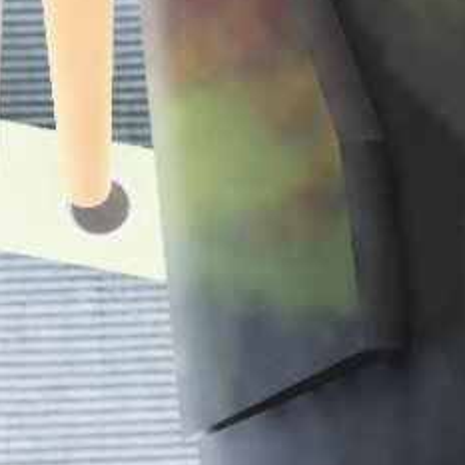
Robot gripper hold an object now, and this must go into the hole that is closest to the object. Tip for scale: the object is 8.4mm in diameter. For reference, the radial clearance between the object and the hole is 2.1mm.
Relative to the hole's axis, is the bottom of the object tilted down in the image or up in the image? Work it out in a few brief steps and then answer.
Bottom at (86, 185)
50 mm back along its center line: (82, 89)
If it were straight, that would be at (79, 173)
The difference has a component of 84.9 px up in the image
At about 7.04 px/mm, that's 84.9 / 7.04 = 12.1 mm
Its back end leans asin(12.1 / 50) = 14° that way, so its bottom points down in the image
Final answer: Down

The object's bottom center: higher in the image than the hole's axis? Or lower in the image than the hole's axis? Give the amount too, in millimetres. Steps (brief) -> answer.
Bottom at (86, 185), hole at (98, 202)
Gap along the axis ≈ 24.0 mm
Pushed straight in, it lands at (89, 189)
Its miss has a component of 13.2 px up in the image
Scale that way ≈ 5.19 px/mm
Offset = 13.2 / 5.19 = 2.5 mm
Final answer: Higher, 2.5 mm

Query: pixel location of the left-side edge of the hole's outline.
(65, 202)

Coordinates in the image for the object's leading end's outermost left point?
(62, 185)

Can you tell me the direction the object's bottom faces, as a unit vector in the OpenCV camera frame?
[-0.10, 0.26, 0.96]
